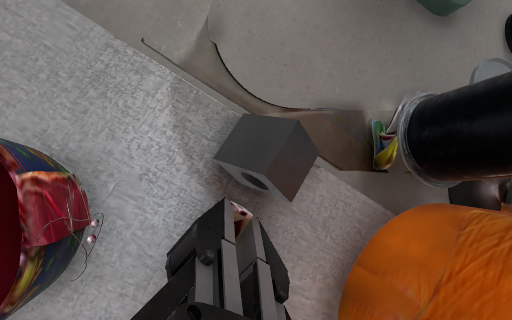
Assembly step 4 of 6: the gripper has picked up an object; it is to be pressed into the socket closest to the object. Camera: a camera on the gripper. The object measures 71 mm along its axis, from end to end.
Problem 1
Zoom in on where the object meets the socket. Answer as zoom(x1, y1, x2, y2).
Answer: zoom(200, 140, 300, 240)
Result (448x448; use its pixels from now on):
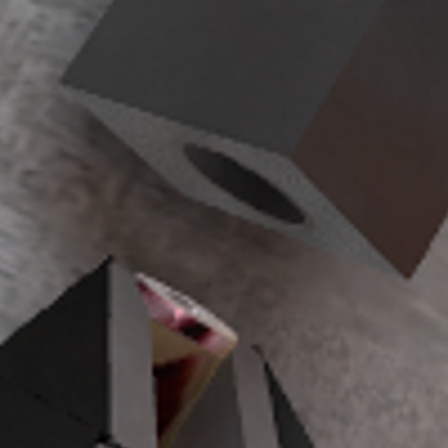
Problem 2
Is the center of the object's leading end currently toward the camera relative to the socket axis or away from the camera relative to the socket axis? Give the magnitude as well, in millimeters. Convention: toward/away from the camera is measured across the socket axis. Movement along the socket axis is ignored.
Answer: Unclear from this view: somewhere between 1.0 mm away and 14.0 mm away. I'd look again from closer, or from another side.
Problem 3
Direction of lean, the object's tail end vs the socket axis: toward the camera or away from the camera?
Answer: Away
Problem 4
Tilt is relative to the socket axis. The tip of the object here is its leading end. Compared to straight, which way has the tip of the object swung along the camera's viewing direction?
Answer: Toward the camera
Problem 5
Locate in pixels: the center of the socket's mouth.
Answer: [242, 184]
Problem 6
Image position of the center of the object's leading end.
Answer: [185, 302]
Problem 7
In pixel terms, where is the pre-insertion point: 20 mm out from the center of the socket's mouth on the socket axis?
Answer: [165, 308]
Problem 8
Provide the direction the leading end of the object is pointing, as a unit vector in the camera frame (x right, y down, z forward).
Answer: [0.53, -0.85, 0.08]
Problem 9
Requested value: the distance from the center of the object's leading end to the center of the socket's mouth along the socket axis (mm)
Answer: 17.4
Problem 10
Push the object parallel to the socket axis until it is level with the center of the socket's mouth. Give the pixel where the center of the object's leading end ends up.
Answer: [250, 195]
